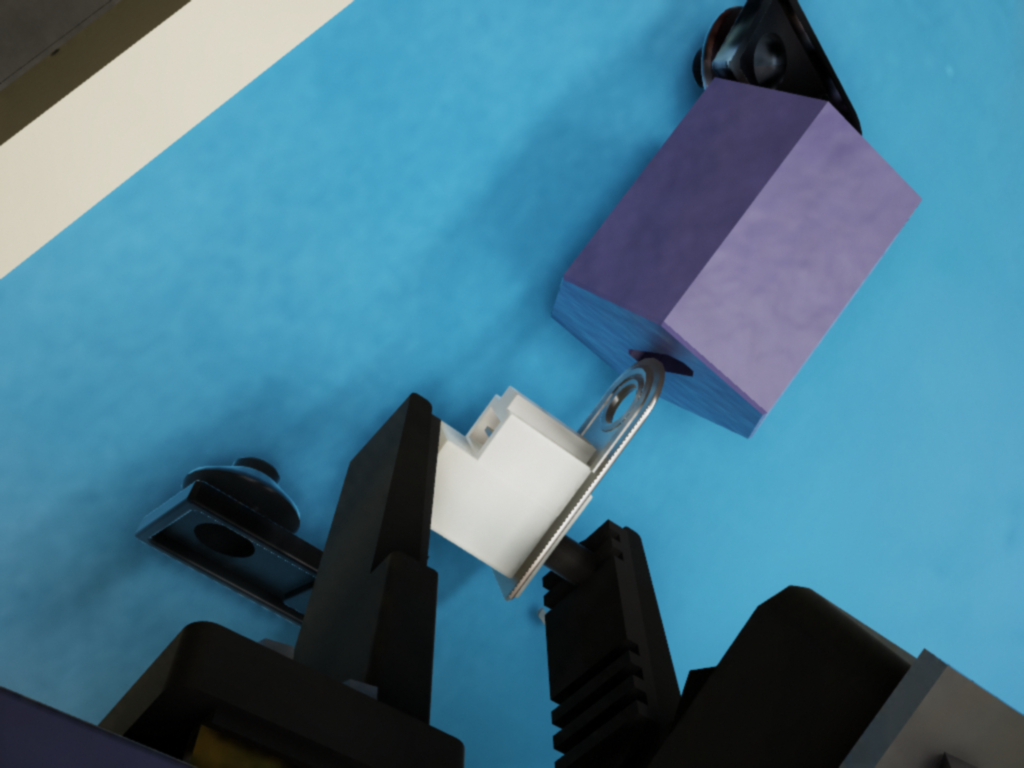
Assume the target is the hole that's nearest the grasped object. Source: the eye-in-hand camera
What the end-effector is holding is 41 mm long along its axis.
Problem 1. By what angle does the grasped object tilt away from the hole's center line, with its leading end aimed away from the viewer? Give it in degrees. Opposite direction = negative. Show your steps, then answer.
If it were straight, the grasped object would be seen about 78° from end-on
It's seen about 87° from end-on
Its back end leans 87 - 78 = 9° away from the viewer, so its leading end points toward the viewer
So: -9
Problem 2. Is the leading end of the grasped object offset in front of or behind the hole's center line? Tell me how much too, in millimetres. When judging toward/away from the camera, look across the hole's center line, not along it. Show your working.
Leading end at x=657, y=360, hole at x=659, y=362
Gap along the axis ≈ 0.4 mm
Pushed straight in, it lands at x=659, y=358
Its miss has a component of 3.6 px toward the viewer
Scale that way ≈ 1.38 px/mm
Offset = 3.6 / 1.38 = 2.6 mm
So: in front, 2.6 mm
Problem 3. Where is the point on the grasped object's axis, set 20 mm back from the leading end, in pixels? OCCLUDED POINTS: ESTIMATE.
x=578, y=467
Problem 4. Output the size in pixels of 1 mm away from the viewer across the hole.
1.4
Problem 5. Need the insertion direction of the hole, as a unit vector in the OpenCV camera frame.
[0.60, -0.79, 0.10]
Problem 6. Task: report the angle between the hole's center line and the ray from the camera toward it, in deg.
78 deg
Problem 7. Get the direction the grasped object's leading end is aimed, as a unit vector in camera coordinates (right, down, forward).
[0.59, -0.81, -0.07]
